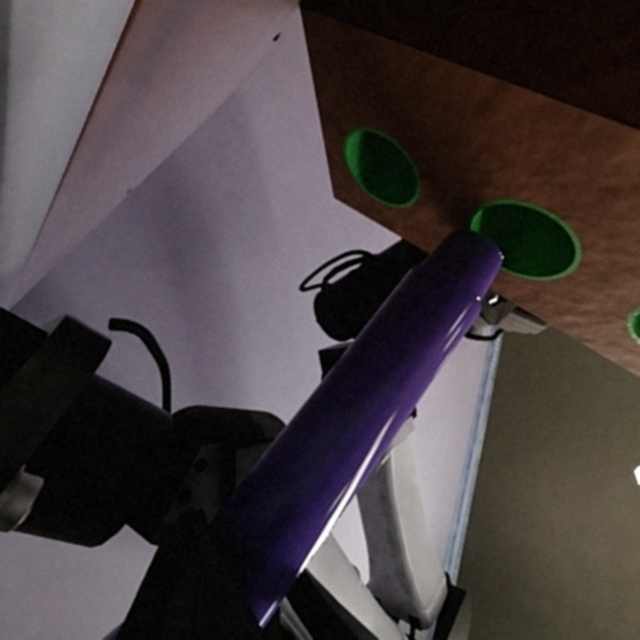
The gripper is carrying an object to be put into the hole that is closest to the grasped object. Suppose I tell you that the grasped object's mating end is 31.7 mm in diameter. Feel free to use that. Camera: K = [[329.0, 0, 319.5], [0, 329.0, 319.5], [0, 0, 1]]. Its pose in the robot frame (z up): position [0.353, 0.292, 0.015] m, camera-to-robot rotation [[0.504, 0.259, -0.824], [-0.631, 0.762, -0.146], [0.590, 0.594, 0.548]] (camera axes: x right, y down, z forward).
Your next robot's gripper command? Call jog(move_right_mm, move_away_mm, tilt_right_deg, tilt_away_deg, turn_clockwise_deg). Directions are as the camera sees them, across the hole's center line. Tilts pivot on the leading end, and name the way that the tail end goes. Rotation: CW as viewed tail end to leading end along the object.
jog(11.7, -9.7, -1, 1, 0)
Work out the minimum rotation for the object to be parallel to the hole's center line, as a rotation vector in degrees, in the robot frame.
[0, 0, 1]
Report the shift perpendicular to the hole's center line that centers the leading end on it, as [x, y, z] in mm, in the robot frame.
[15.2, 0.0, 0.1]
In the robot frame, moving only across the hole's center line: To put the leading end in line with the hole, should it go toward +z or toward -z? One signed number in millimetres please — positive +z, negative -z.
0
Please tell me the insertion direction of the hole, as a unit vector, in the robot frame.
[0.00, -1.00, 0.00]
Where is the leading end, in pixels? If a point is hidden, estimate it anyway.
[474, 249]
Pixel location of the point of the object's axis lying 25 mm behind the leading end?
[440, 295]
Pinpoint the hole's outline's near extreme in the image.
[543, 213]
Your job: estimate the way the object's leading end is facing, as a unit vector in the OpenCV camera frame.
[0.62, -0.77, 0.16]
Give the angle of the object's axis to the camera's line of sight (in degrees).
57
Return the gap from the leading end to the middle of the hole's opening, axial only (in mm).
5
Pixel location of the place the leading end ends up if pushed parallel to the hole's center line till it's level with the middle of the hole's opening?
[481, 240]
